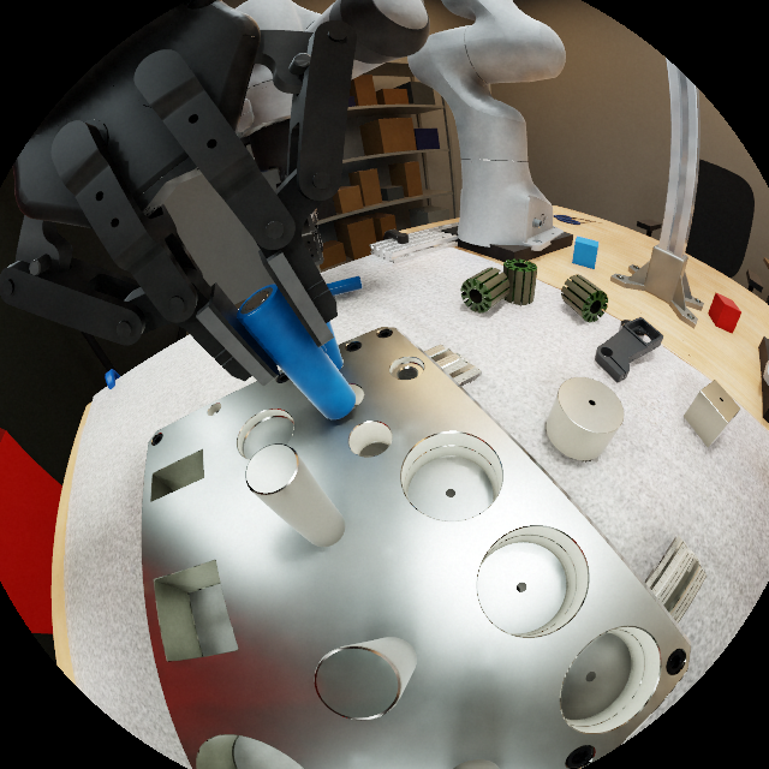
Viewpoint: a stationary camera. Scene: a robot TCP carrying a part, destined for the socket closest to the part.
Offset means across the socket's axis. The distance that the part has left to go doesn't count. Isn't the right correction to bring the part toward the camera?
No

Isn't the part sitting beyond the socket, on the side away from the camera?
No

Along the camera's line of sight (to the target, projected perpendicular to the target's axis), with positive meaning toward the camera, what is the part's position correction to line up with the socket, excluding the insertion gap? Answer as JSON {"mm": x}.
{"mm": -6.8}

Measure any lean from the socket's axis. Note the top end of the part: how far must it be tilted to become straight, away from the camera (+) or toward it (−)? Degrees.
2°

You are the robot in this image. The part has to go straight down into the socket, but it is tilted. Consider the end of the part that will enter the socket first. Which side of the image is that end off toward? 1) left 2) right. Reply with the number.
2

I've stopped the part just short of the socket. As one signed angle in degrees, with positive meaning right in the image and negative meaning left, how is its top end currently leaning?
-14°

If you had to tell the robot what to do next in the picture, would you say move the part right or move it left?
I'd say move it right.
